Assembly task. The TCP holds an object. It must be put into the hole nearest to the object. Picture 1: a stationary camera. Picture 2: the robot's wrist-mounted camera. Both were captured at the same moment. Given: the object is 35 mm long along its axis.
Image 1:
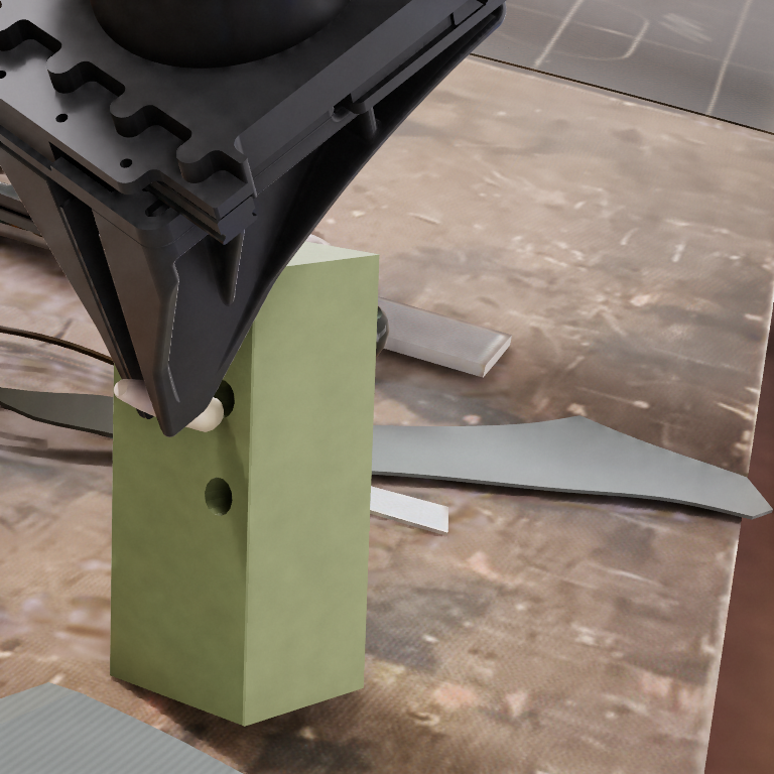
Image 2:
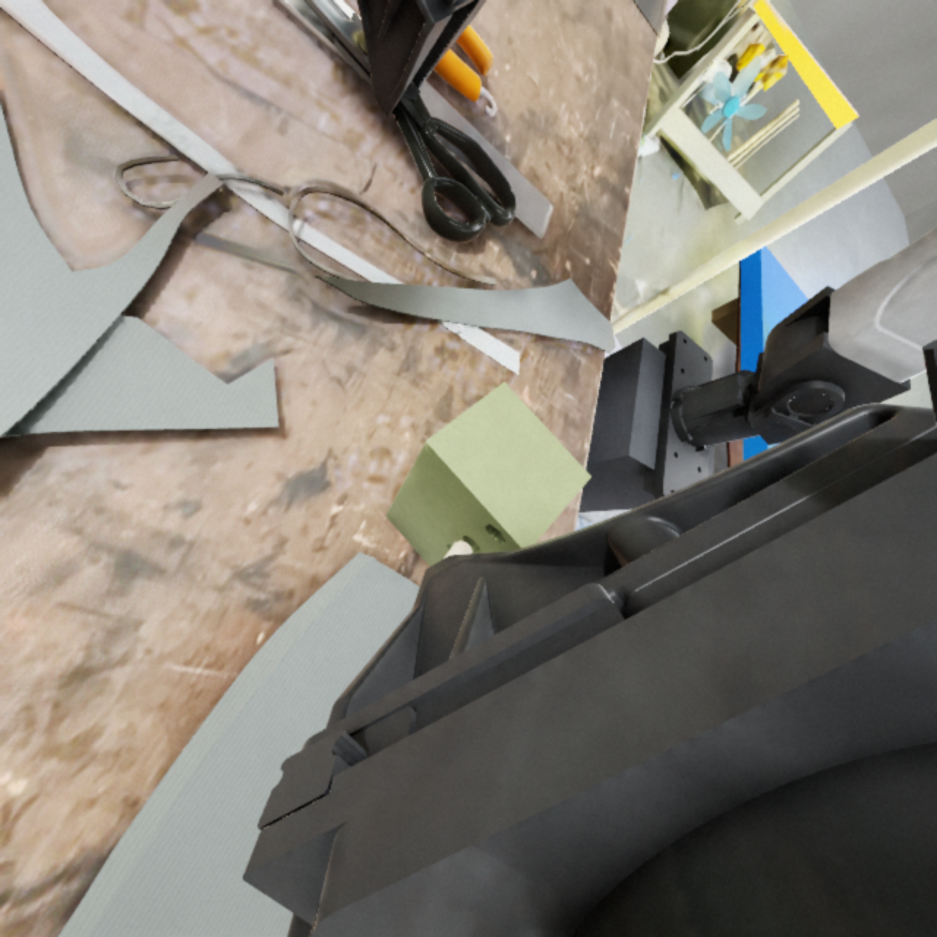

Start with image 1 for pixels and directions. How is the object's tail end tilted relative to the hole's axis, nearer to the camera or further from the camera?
nearer

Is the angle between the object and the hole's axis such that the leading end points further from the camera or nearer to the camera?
further

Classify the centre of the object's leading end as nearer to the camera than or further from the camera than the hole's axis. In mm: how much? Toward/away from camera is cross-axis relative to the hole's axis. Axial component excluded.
2.1 mm further

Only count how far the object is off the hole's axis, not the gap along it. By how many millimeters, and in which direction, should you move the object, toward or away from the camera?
2.1 mm toward the camera

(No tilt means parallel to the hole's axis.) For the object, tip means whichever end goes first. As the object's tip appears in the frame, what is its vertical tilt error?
Tip tilted down

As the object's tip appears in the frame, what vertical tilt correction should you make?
Tip tilted up

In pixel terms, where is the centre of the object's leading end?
(212, 415)

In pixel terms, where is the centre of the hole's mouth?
(220, 398)

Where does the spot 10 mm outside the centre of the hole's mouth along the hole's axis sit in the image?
(188, 404)

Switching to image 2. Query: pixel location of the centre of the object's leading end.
(464, 546)

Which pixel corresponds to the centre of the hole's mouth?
(471, 544)

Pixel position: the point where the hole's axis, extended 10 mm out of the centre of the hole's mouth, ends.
(454, 561)

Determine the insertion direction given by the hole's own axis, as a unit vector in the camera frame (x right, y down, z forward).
[0.67, -0.58, 0.47]

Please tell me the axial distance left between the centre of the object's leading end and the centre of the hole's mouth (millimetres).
1.4

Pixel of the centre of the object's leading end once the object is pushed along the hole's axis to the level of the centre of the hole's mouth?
(466, 544)

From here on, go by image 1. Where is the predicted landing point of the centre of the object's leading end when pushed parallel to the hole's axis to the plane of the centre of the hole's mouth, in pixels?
(217, 414)

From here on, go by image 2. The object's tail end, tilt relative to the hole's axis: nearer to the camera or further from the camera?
nearer
